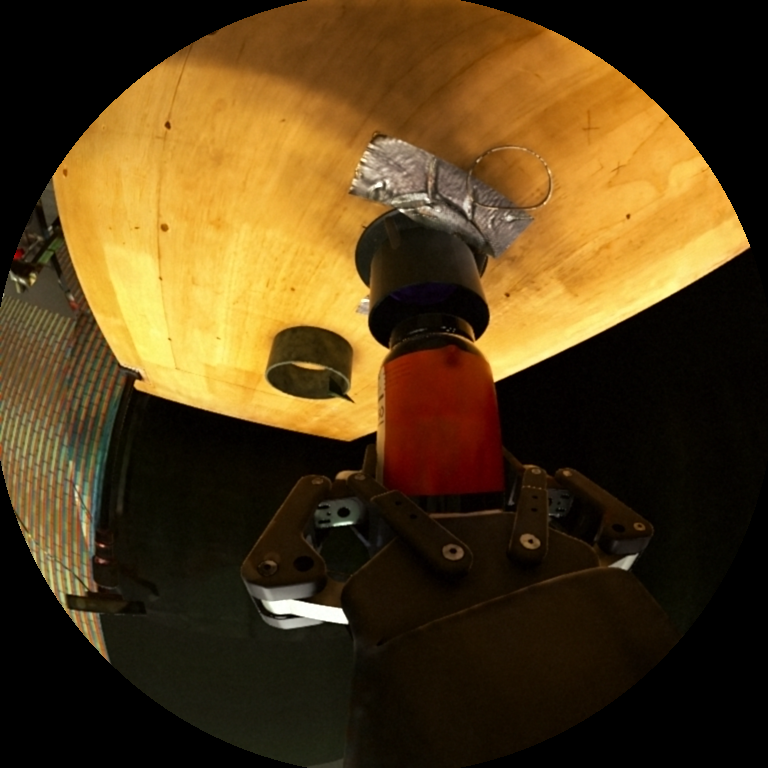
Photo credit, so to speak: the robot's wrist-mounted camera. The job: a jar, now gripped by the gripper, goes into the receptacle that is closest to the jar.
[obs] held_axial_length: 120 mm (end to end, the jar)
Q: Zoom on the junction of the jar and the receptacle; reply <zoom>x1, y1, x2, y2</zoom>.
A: <zoom>270, 250, 610, 590</zoom>
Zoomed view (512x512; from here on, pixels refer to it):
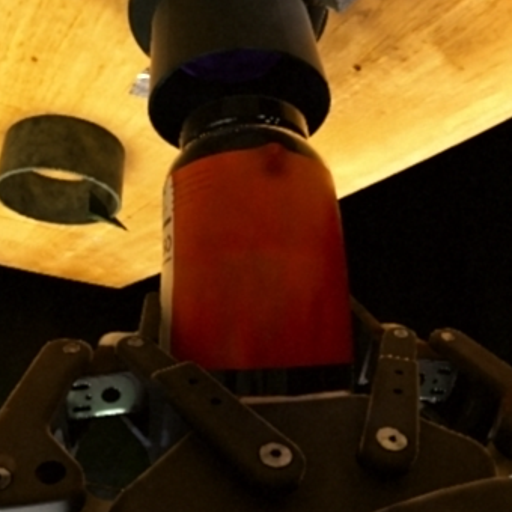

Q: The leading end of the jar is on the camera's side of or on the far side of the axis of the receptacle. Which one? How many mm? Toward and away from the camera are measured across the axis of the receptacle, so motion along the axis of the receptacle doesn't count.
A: 10 mm to the far side

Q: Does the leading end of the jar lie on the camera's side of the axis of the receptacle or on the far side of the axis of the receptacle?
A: far side

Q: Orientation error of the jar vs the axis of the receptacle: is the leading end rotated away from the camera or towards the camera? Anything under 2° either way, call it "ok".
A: ok

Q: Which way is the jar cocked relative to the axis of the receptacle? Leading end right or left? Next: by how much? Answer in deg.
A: 0°

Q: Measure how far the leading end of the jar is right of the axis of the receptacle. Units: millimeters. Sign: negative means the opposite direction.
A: +1

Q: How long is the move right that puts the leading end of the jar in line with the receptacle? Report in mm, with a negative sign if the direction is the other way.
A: -1
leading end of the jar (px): [243, 134]
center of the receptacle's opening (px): [240, 114]
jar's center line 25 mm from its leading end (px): [247, 184]
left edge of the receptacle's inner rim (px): [153, 122]
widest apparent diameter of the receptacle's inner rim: 175 px
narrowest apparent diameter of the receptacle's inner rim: 109 px
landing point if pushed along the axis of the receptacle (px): [242, 127]
